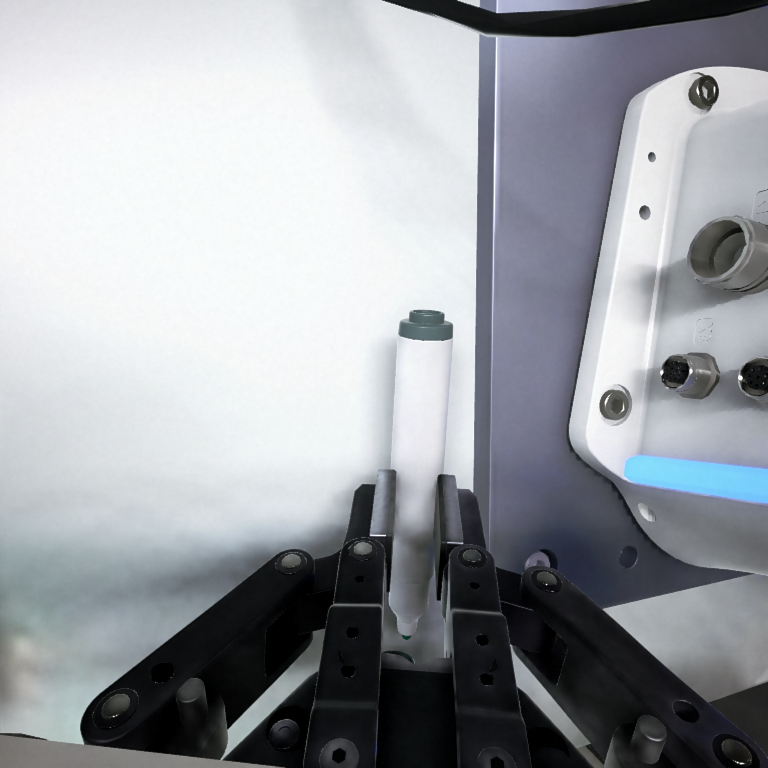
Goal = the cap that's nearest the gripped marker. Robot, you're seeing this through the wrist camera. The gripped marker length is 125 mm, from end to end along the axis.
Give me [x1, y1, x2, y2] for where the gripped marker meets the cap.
[310, 530, 460, 680]
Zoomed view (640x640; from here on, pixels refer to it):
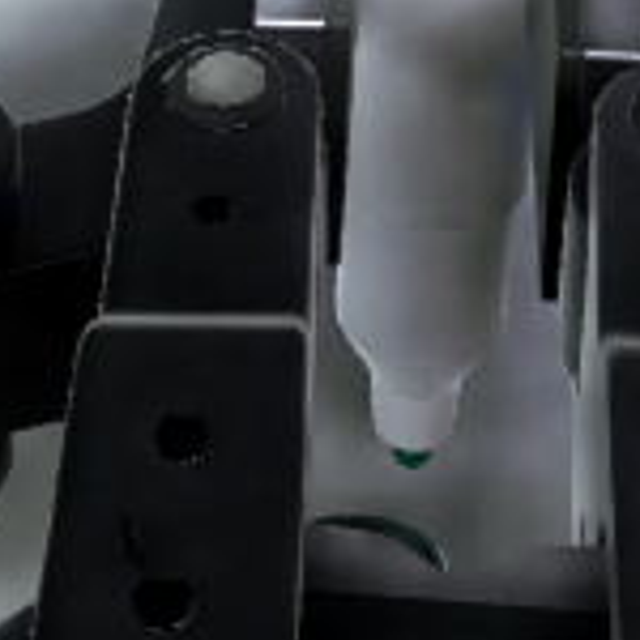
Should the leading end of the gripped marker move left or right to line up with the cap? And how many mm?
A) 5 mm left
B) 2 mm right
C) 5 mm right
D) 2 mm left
A
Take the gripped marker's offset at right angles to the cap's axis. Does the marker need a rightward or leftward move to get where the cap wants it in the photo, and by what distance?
Leftward, 5 mm
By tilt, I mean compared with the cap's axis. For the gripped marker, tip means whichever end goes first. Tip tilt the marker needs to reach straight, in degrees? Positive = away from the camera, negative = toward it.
-11°
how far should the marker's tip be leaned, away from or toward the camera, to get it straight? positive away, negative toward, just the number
-11°
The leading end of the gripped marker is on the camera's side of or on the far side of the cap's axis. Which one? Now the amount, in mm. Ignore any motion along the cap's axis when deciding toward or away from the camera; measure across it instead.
0 mm
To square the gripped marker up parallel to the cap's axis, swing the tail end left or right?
left
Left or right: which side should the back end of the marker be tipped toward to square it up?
Left
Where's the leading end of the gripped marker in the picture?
(410, 462)
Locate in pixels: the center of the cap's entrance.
(354, 567)
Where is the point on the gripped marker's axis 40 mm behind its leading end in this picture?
(436, 70)
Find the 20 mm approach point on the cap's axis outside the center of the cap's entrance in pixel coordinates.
(349, 354)
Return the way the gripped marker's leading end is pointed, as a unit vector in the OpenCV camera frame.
[-0.04, 0.96, 0.27]
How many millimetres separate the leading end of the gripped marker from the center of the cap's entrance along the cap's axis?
10 mm
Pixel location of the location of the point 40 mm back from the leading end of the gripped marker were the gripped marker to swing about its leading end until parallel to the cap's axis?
(401, 29)
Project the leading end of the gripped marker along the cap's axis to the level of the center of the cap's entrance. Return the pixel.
(412, 567)
